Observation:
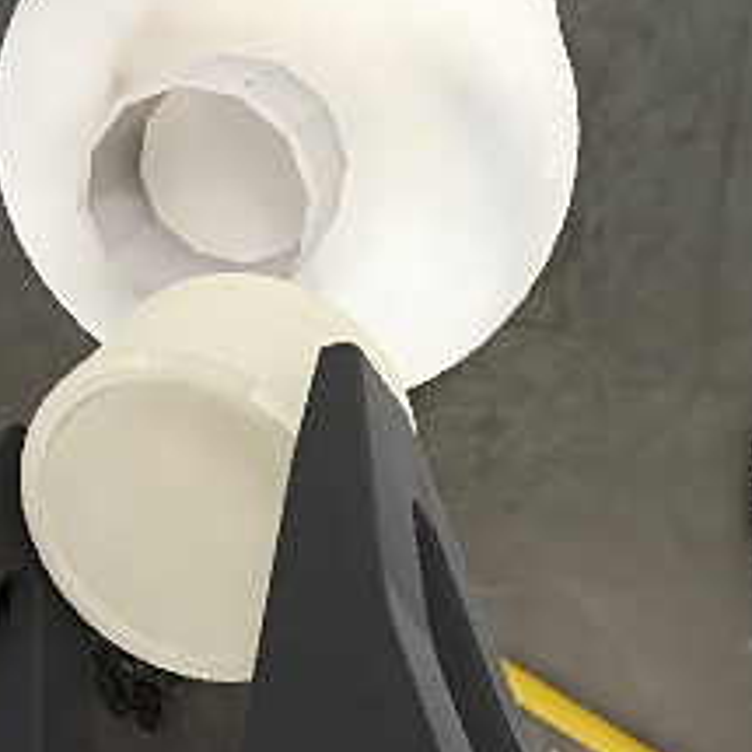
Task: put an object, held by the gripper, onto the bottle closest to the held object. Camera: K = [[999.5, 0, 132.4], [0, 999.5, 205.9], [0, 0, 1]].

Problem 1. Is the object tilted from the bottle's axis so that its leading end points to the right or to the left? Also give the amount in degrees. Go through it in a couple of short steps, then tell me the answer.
Leading end at (249, 425)
20 mm back along its center line: (192, 501)
If it were straight, that would be at (203, 511)
The difference has a component of 10.9 px to the left
At about 9.28 px/mm, that's 10.9 / 9.28 = 1.2 mm
Its tail end leans asin(1.2 / 20) = 3° that way, so its leading end points to the right
So: 3 degrees right

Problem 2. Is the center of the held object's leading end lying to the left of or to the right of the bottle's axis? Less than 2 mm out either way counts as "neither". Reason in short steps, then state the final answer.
Leading end at (249, 425), bottle at (192, 201)
Gap along the axis ≈ 7.9 mm
Pushed straight on, it lands at (264, 397)
Its miss has a component of 77.2 px to the right
Scale that way ≈ 7.6 px/mm
Offset = 77.2 / 7.6 = 10.2 mm
So: right

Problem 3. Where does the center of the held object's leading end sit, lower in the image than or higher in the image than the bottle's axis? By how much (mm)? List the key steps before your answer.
Leading end at (249, 425), bottle at (192, 201)
Gap along the axis ≈ 7.9 mm
Pushed straight on, it lands at (264, 397)
Its miss has a component of 186.2 px toward the bottom of the picture
Scale that way ≈ 7.27 px/mm
Offset = 186.2 / 7.27 = 25.6 mm
So: 25.6 mm lower

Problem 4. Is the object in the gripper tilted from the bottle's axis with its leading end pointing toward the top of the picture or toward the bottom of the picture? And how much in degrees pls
3 degrees down
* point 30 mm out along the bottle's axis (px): (104, 277)
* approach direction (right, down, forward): [0.35, -0.26, 0.90]
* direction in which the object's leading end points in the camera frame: [0.40, -0.21, 0.89]
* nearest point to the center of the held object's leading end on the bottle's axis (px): (173, 218)
